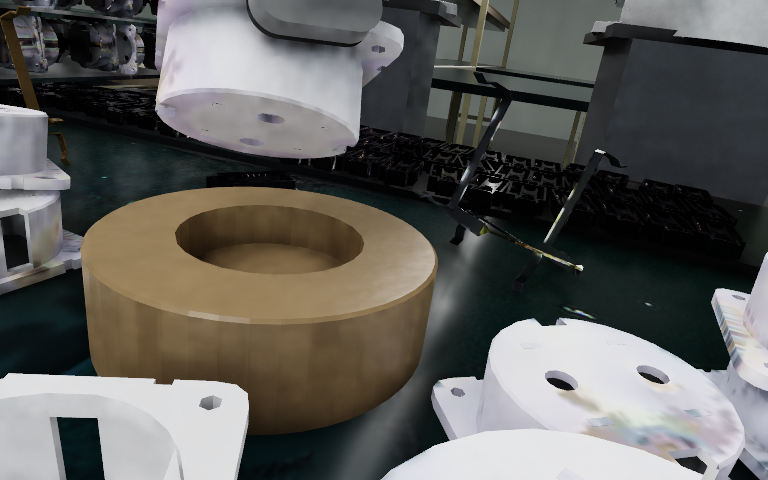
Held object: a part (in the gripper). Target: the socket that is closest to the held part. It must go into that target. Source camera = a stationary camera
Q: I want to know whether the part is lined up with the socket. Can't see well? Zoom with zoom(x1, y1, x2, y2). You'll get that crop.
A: zoom(0, 0, 430, 430)
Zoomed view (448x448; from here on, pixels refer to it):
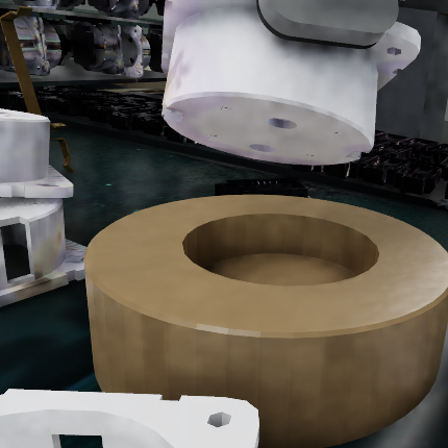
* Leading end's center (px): (271, 137)
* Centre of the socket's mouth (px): (284, 244)
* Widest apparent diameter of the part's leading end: 214 px
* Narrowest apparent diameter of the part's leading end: 62 px
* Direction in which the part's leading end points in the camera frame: [-0.08, 0.99, -0.11]
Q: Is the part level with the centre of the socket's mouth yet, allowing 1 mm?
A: No
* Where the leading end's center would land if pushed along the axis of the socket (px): (266, 245)
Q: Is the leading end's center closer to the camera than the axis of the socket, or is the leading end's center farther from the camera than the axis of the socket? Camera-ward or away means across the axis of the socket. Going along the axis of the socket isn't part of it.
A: Closer
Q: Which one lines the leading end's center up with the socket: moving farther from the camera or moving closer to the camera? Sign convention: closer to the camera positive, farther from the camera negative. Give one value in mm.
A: -1.3
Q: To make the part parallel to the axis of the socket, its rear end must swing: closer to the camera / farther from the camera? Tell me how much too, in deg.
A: 27 degrees closer
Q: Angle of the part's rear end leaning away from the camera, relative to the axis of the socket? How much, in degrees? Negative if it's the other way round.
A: 27
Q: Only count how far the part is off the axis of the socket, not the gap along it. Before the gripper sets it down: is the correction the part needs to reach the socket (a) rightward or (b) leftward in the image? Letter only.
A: a
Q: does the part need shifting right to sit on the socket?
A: yes
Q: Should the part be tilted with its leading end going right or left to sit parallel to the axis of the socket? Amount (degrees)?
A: 4 degrees right
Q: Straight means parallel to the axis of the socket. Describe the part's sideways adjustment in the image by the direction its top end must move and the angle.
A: Left, 4°
